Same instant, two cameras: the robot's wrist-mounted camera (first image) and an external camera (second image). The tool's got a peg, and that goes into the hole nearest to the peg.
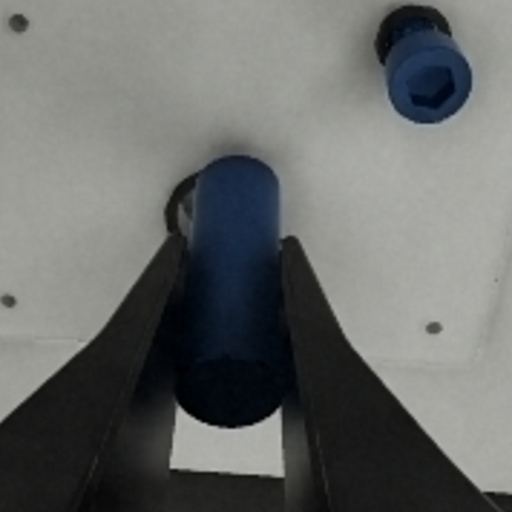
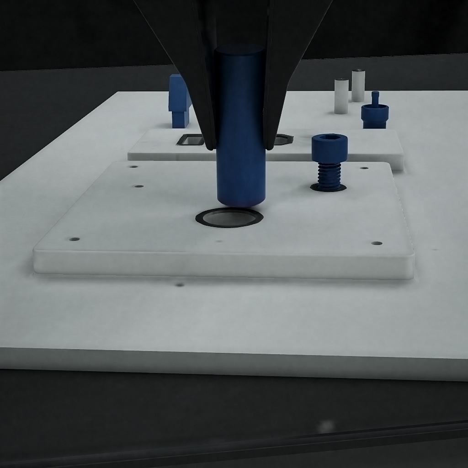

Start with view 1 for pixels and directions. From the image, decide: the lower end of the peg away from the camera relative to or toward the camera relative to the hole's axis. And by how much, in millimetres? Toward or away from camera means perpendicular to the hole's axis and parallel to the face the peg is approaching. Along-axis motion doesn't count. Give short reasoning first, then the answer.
View 1: leading end at (237, 189), hole at (220, 219)
View 2: leading end at (241, 198), hole at (229, 217)
Let g be the gap along the axis, d the offset away from view 1's camera, and s the offset to the right in view 1
s ≈ 2.8 mm
In view 1 it looks -6.0 mm out along the axis: 0.51 g + 0.86 d - 0.01 s = -6.0
In view 2 it looks 6.1 mm out along the axis: 0.96 g - 0.29 d - 0.04 s = 6.1
Solving: g = 3.7 mm, d = -9.1 mm
=> toward, 9.1 mm

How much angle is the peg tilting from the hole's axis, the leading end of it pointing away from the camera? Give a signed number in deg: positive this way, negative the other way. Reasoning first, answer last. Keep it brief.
Leading end at (237, 189)
30 mm back along its center line: (230, 297)
If it were straight, that would be at (230, 281)
The difference has a component of 17.3 px away from the camera
At about 5.12 px/mm, that's 17.3 / 5.12 = 3.4 mm
Its back end leans asin(3.4 / 30) = 7° that way, so its leading end points toward the camera
=> -7

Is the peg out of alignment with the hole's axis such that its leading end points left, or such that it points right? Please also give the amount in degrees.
left, 1°
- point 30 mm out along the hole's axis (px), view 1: (210, 311)
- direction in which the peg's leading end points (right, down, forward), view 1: [0.07, -0.63, 0.77]
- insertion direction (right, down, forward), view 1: [0.07, -0.54, 0.84]
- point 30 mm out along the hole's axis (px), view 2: (227, 125)
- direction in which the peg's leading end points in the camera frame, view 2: [0.02, 0.91, 0.42]
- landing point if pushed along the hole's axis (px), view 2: (241, 209)
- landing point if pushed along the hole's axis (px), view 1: (238, 180)

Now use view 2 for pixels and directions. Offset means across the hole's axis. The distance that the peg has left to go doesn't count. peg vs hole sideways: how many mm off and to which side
4.0 mm, right

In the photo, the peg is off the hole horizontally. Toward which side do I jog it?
The left side
